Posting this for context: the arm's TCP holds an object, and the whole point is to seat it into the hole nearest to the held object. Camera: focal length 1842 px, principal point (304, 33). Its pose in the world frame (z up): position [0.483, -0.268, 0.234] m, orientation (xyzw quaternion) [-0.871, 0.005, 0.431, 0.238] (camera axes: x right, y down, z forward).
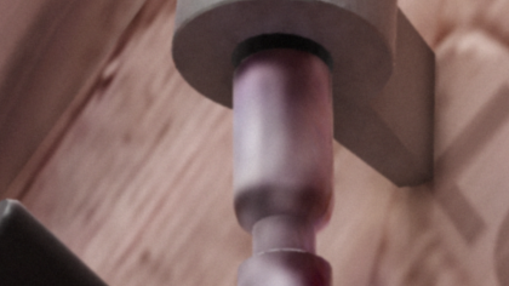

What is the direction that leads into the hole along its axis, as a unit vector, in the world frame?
[-0.20, 0.98, 0.00]
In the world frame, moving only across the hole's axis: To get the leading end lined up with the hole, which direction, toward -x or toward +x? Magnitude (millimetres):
1.5 mm -x
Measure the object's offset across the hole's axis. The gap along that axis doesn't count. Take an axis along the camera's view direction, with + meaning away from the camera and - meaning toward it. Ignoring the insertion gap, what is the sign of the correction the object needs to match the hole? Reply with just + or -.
+
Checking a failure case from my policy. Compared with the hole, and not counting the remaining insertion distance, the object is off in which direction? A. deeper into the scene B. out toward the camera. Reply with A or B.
B
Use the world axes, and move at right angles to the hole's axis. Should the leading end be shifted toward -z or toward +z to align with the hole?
-z
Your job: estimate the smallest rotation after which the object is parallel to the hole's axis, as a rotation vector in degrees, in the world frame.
[-4, -1, -2]
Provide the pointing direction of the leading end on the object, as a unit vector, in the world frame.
[-0.23, 0.97, 0.08]
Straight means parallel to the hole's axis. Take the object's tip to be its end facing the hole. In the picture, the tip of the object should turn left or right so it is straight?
right
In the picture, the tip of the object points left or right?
left
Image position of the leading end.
(282, 72)
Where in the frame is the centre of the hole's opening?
(282, 61)
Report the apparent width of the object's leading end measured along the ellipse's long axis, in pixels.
97
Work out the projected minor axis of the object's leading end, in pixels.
51
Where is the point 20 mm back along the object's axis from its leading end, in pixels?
(283, 169)
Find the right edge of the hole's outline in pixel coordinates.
(334, 66)
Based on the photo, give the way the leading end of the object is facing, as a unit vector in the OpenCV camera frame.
[-0.01, -0.84, 0.54]
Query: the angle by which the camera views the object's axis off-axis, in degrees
58
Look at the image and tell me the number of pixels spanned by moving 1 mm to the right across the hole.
5.5
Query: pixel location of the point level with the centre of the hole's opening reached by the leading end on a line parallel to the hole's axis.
(283, 56)
